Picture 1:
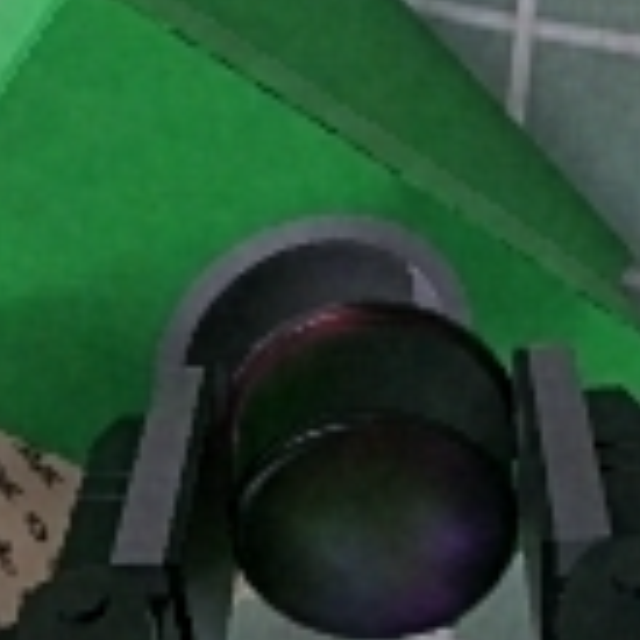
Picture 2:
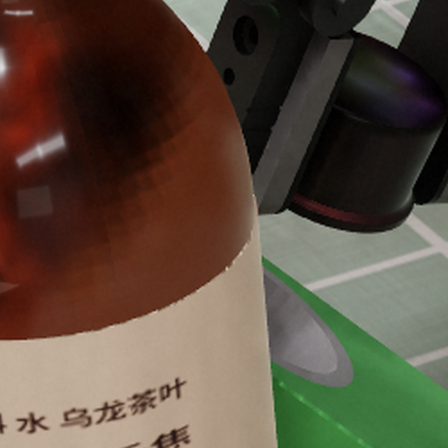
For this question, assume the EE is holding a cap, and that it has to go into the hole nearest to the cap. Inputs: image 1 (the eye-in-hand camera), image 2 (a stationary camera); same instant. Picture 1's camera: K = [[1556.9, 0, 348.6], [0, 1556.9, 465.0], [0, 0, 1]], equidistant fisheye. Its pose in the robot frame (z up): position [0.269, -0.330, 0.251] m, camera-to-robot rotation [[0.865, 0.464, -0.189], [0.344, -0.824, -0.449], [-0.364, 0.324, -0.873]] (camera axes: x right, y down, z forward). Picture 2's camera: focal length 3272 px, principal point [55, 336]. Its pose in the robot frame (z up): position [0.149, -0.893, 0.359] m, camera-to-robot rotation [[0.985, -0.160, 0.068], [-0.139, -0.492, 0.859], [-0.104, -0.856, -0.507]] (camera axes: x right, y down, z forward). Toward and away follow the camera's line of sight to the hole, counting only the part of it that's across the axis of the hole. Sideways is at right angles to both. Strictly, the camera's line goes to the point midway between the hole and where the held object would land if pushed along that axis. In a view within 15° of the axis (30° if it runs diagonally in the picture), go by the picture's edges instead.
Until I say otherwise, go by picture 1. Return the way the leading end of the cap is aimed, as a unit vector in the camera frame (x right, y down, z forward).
[0.01, -0.59, 0.80]
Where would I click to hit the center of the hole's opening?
[317, 365]
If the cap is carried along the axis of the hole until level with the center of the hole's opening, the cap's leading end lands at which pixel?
[311, 323]
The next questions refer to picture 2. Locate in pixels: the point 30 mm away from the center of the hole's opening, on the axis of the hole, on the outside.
[361, 170]
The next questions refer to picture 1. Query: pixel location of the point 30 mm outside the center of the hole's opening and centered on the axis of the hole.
[394, 498]
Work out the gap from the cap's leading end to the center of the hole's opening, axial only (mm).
24.1 mm
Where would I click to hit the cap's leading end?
[372, 424]
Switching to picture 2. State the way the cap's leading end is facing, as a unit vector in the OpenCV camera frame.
[-0.34, 0.77, 0.54]
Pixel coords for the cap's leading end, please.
[319, 174]
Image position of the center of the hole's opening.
[255, 303]
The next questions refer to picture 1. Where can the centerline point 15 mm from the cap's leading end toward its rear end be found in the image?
[373, 505]
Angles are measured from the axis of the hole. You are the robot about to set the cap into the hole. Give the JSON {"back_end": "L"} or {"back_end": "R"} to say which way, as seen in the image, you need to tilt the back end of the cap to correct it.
{"back_end": "R"}
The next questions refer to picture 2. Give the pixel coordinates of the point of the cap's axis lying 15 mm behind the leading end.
[354, 102]
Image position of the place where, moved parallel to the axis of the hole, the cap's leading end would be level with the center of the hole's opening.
[235, 279]
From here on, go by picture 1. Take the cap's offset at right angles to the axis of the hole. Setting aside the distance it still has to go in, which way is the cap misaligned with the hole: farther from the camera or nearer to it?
Nearer
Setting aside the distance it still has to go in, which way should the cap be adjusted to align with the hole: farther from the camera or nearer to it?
Farther
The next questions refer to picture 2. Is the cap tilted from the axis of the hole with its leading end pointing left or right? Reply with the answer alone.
Right
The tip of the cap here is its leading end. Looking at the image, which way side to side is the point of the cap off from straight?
Right
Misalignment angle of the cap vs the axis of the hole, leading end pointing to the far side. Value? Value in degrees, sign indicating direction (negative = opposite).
14.4
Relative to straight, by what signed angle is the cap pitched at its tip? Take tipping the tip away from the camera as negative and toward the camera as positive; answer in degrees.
-14.4°
